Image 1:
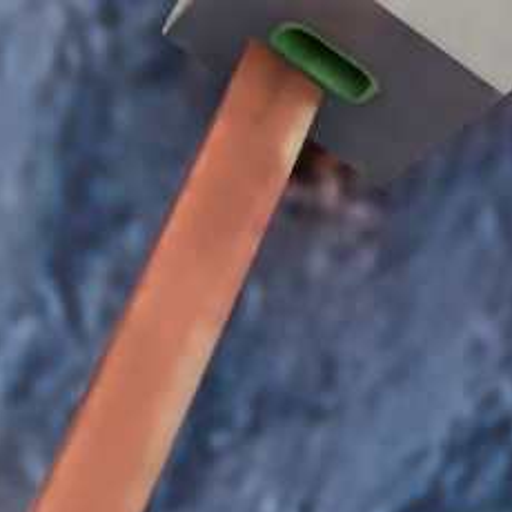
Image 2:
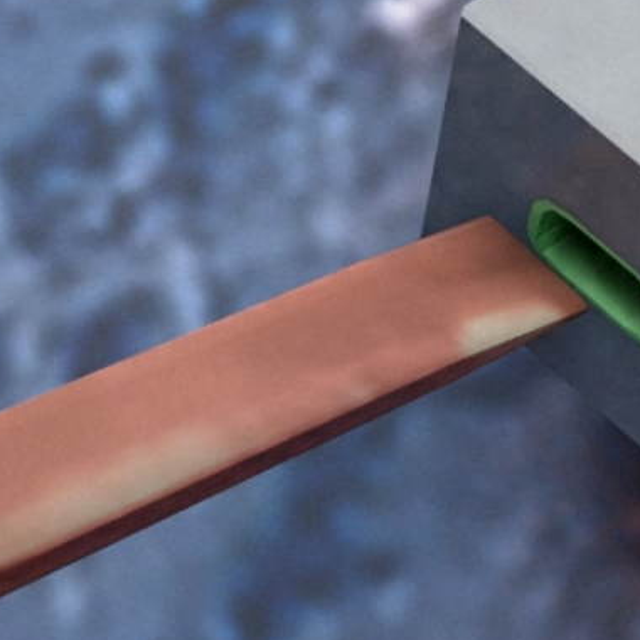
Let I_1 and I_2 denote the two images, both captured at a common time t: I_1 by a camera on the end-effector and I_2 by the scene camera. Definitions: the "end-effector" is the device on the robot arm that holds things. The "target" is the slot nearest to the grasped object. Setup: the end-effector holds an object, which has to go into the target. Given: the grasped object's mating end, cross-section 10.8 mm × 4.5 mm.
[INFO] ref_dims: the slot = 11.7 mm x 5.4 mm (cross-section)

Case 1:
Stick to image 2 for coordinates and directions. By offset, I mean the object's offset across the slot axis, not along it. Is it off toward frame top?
Yes
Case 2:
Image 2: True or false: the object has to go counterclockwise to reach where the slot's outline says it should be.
True.
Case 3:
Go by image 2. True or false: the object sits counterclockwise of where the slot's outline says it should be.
False.
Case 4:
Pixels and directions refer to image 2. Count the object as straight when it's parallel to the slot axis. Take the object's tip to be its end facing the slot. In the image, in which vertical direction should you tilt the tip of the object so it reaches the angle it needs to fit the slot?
Up
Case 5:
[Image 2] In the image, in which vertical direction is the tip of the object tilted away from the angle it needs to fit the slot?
Down
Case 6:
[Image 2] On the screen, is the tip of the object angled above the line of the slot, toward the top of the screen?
No
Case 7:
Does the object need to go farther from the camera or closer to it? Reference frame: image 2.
Closer to the camera, by 2.0 mm.
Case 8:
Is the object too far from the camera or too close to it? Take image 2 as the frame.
Too far from the camera, by 2.0 mm.
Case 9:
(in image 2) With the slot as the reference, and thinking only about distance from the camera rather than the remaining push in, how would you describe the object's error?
Further from the camera than the target
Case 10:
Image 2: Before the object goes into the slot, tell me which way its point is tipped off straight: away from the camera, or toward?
Away
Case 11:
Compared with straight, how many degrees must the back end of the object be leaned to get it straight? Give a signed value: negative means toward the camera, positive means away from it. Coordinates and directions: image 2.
+13°
